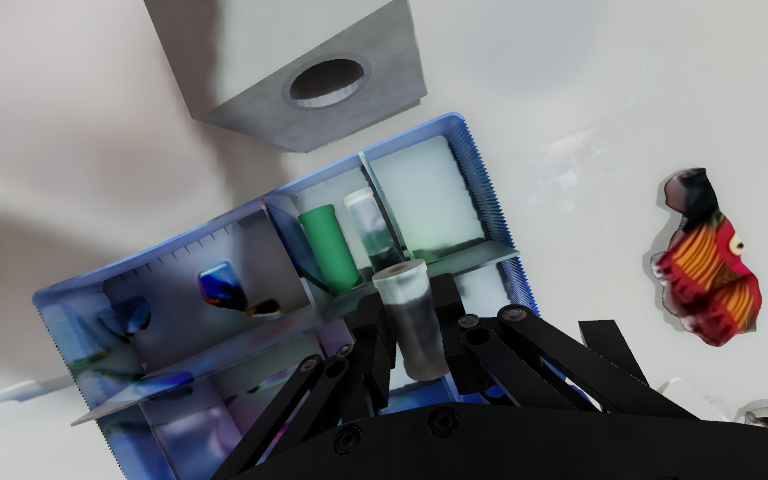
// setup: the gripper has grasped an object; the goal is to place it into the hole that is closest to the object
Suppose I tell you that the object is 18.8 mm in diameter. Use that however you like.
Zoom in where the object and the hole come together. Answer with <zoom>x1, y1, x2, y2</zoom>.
<zoom>110, 0, 540, 430</zoom>
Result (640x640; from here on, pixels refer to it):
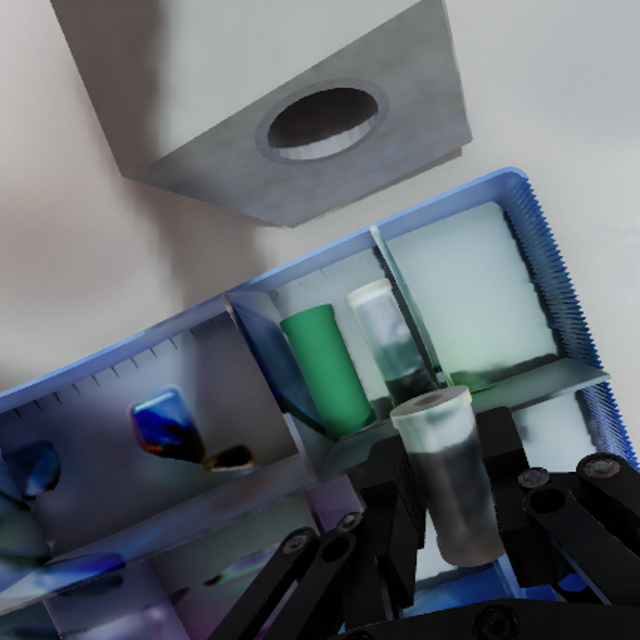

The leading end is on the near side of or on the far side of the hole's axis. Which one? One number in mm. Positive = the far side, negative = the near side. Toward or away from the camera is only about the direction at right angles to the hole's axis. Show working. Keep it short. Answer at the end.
Leading end at (428, 400), hole at (324, 128)
Gap along the axis ≈ 61.5 mm
Pushed straight in, it lands at (332, 139)
Its miss has a component of 13.6 px to the far side
Scale that way ≈ 2.46 px/mm
Offset = 13.6 / 2.46 = 5.5 mm
=> 5.5

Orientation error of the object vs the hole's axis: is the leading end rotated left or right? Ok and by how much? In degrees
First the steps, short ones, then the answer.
Leading end at (428, 400)
30 mm back along its center line: (470, 518)
If it were straight, that would be at (472, 518)
The difference has a component of 1.4 px left
At about 4.26 px/mm, that's 1.4 / 4.26 = 0.3 mm
Its tail end leans asin(0.3 / 30) = 1° that way, so its leading end points right
=> Right, 1°

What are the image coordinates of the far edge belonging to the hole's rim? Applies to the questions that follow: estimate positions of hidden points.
(334, 153)

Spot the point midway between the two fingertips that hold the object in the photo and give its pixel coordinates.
(449, 458)

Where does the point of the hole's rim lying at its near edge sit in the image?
(311, 93)

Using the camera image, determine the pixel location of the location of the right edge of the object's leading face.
(467, 386)

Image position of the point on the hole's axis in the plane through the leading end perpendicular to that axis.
(427, 405)
